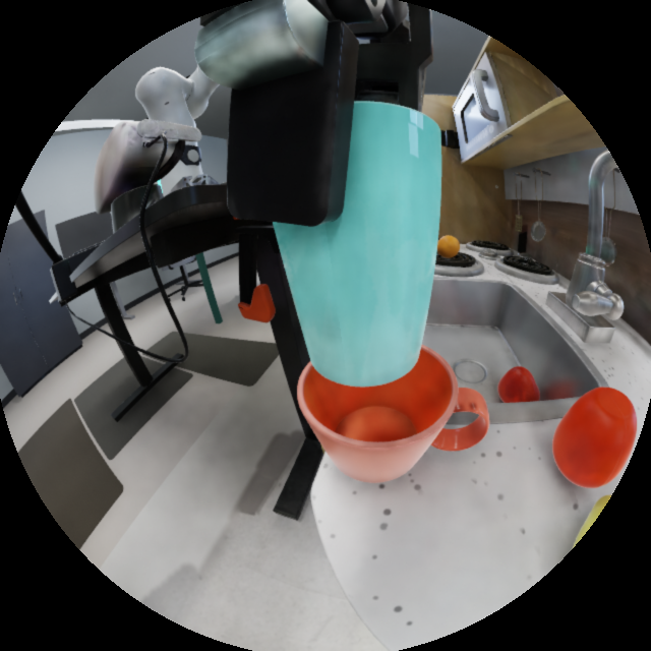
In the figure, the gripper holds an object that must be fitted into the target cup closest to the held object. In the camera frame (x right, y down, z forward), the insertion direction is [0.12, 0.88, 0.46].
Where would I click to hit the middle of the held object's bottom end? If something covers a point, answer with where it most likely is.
(364, 351)

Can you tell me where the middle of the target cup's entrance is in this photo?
(378, 377)

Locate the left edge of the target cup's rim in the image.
(304, 377)

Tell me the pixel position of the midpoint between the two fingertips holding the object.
(331, 217)

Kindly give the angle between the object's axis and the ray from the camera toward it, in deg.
55

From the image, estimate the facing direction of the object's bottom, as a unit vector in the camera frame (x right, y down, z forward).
[0.12, 0.88, 0.46]

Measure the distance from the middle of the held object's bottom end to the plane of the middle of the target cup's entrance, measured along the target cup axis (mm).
10

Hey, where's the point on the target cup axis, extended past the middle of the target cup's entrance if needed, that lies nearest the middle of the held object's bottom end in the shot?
(378, 354)

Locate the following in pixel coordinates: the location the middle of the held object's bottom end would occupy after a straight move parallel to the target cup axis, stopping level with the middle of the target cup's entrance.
(365, 374)

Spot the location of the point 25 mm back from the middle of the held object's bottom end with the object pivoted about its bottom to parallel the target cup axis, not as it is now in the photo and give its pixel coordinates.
(360, 279)

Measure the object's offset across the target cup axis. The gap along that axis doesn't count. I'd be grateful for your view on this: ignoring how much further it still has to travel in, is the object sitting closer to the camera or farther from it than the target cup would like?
farther

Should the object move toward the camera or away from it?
toward
